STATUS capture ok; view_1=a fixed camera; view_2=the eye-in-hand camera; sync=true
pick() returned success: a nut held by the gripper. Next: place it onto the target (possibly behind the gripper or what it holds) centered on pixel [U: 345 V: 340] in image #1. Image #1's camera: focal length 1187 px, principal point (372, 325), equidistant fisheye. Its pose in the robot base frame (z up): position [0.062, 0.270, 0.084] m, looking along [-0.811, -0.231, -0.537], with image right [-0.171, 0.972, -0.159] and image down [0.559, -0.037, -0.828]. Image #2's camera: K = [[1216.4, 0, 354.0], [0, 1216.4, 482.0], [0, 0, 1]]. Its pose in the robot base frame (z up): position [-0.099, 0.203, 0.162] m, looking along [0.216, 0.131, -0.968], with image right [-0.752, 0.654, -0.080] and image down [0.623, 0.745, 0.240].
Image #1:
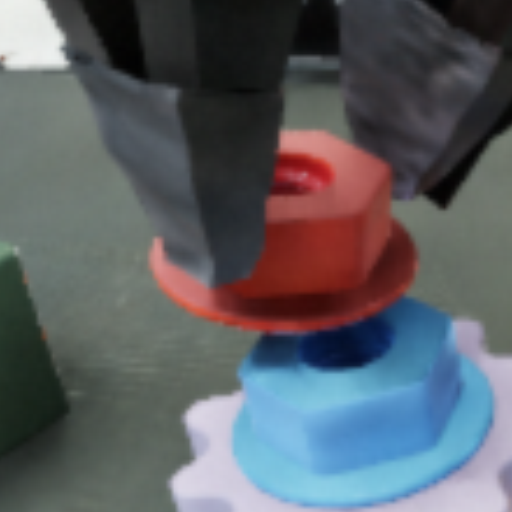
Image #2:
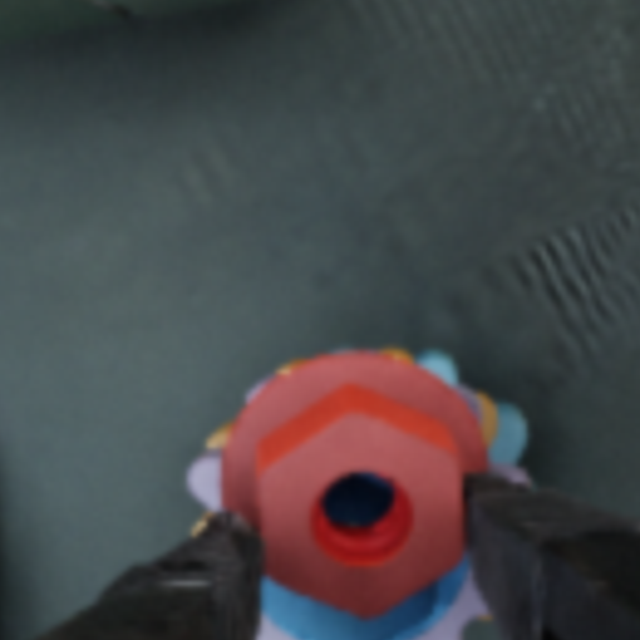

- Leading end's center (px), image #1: (284, 261)
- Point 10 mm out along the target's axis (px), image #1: (331, 271)
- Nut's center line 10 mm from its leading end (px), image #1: (285, 193)
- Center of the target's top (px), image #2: (345, 566)
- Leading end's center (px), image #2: (354, 479)
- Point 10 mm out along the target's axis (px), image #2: (338, 590)
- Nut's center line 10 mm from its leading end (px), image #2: (360, 510)
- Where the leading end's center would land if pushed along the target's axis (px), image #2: (358, 469)
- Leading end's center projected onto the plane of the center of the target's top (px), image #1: (293, 298)
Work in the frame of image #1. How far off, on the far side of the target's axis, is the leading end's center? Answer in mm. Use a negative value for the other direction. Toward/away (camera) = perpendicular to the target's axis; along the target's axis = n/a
12.7
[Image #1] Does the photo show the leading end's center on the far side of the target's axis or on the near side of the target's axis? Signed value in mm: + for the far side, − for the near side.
12.7
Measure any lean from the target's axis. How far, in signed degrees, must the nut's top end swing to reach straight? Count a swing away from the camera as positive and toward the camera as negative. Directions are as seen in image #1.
+2.8°
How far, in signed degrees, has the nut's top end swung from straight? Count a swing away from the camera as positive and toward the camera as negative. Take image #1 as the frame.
-2.8°
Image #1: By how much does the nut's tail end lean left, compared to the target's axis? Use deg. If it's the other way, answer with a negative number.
-11.6
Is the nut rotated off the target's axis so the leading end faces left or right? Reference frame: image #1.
Left
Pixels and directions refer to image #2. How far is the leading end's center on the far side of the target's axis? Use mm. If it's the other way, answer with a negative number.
-13.6
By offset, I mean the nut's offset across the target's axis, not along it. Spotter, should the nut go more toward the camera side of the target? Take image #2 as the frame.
No
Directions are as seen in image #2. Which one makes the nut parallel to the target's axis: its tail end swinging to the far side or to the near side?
Near side
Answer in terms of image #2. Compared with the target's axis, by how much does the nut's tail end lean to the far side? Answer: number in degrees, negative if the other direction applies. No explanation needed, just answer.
5.6
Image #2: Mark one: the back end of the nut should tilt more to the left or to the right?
left
